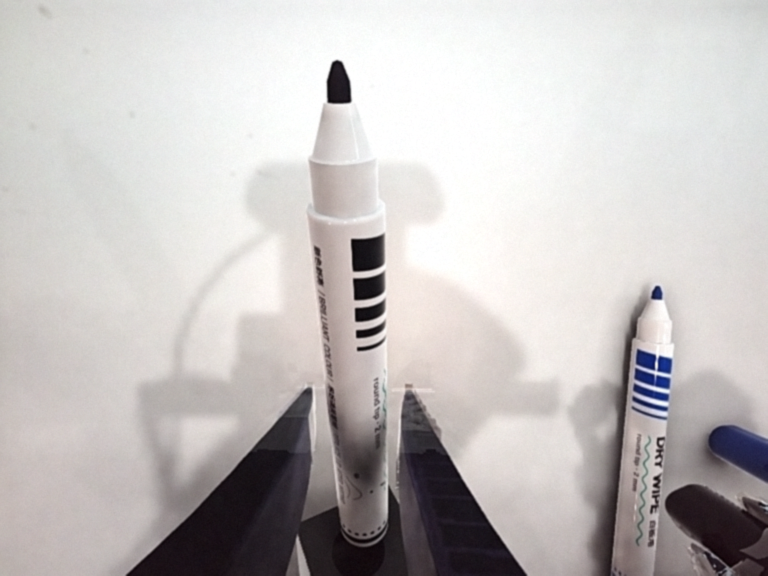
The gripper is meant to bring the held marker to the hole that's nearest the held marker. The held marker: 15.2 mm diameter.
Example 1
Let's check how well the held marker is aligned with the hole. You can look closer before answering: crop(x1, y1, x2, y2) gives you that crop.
crop(230, 366, 440, 576)
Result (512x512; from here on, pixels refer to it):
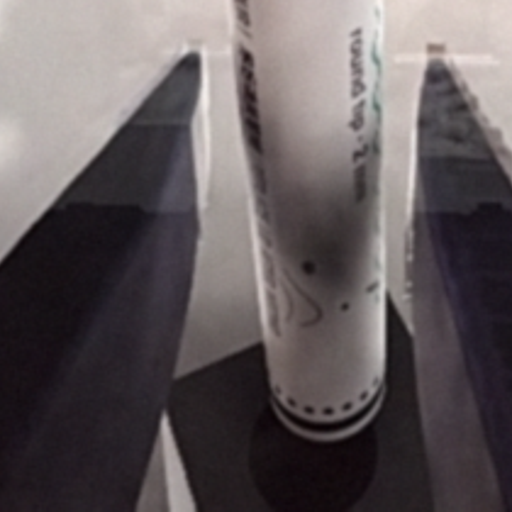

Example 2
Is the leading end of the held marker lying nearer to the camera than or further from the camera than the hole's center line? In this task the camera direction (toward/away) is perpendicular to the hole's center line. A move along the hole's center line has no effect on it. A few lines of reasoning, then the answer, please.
Leading end at (328, 400), hole at (313, 449)
Gap along the axis ≈ 1.2 mm
Pushed straight in, it lands at (328, 405)
Its miss has a component of 44.6 px further from the camera
Scale that way ≈ 7.82 px/mm
Offset = 44.6 / 7.82 = 5.7 mm
Answer: further

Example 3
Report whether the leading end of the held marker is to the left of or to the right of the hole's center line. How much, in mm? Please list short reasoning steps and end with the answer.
Leading end at (328, 400), hole at (313, 449)
Gap along the axis ≈ 1.2 mm
Pushed straight in, it lands at (328, 405)
Its miss has a component of 13.1 px to the right
Scale that way ≈ 7.53 px/mm
Offset = 13.1 / 7.53 = 1.7 mm
Answer: 1.7 mm right

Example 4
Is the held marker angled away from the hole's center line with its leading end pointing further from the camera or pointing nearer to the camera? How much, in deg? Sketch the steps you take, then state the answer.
If it were straight, the held marker would be seen about 29° from end-on
It's seen about 28° from end-on
Its back end leans 29 - 28 = 1° nearer to the camera, so its leading end points further from the camera
Answer: 1 degree further

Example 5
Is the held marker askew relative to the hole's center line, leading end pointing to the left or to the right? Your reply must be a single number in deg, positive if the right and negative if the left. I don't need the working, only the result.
+3

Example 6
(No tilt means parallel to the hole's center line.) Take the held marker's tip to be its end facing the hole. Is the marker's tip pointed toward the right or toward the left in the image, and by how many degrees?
Toward the right, 3°

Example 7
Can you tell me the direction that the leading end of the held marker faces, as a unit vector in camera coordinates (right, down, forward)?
[0.01, 0.85, 0.53]

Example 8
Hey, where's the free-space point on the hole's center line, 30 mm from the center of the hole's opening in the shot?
(318, 309)
